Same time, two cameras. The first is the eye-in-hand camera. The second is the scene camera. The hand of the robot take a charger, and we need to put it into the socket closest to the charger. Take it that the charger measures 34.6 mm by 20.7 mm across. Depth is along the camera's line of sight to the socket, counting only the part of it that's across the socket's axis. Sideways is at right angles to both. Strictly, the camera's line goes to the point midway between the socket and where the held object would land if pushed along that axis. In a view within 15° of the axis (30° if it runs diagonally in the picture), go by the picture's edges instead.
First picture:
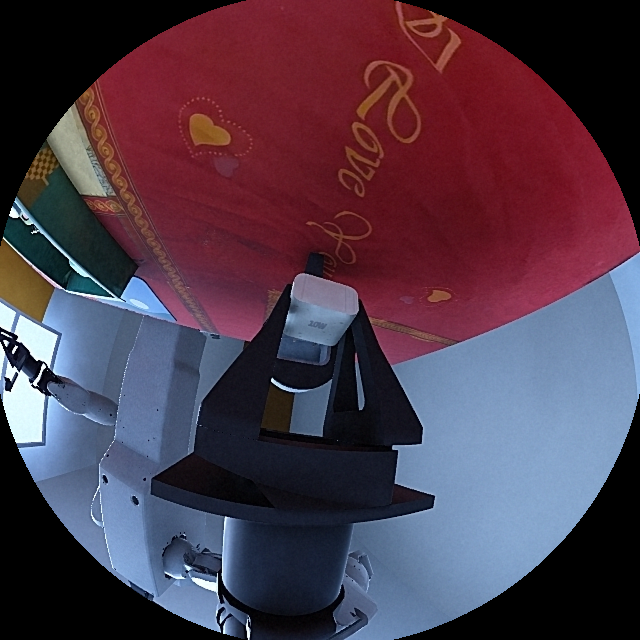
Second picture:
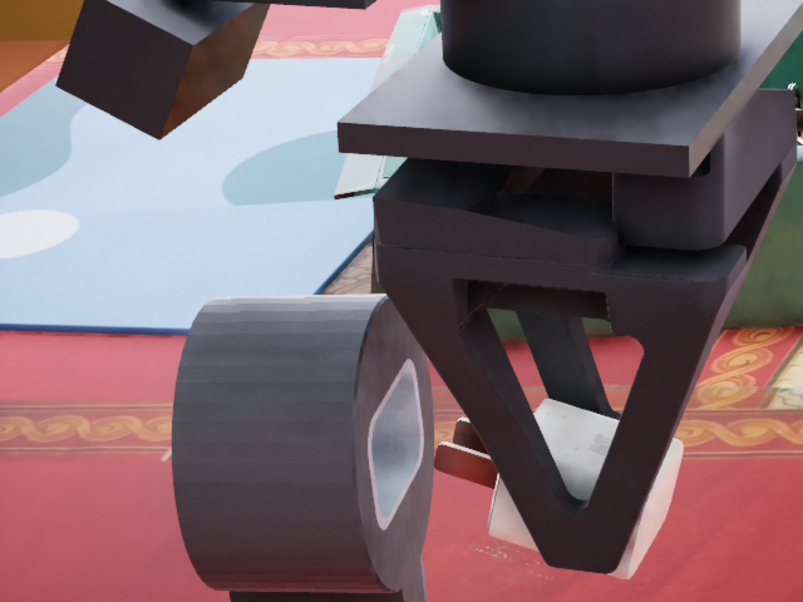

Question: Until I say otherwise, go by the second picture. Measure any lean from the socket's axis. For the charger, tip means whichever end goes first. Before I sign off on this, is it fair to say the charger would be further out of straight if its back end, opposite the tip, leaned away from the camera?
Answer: Yes
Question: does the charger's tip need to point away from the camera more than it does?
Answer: yes
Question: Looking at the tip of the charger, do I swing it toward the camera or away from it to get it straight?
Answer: Away
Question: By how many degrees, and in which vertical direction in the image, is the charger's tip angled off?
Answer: 17.6° up
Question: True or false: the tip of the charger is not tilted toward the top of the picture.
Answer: False
